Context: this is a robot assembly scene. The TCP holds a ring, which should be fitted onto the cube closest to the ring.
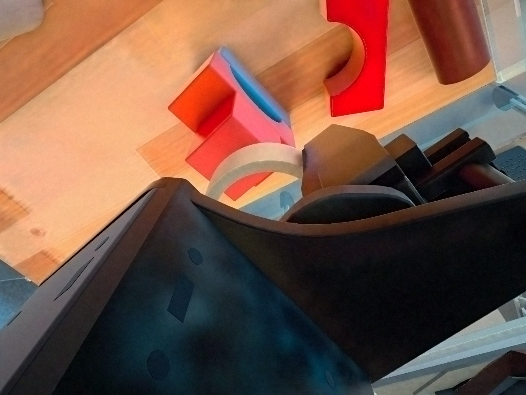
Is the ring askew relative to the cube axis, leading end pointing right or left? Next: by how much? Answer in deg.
0.5° right
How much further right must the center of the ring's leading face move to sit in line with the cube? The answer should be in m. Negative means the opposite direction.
-0.0137
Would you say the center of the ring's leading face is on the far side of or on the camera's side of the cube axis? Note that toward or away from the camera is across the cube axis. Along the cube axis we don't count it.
Camera's side
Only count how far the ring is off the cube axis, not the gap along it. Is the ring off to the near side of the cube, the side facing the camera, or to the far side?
near
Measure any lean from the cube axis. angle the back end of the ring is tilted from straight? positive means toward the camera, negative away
+7.7°
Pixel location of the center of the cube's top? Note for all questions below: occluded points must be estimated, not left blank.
(233, 162)
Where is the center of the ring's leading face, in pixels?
(268, 200)
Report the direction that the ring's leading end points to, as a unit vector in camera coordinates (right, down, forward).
[0.00, -0.46, 0.89]
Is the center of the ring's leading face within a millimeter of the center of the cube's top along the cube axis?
No
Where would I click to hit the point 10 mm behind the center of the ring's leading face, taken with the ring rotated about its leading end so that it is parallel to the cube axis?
(268, 219)
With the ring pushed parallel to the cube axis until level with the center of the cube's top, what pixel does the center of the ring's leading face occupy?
(267, 155)
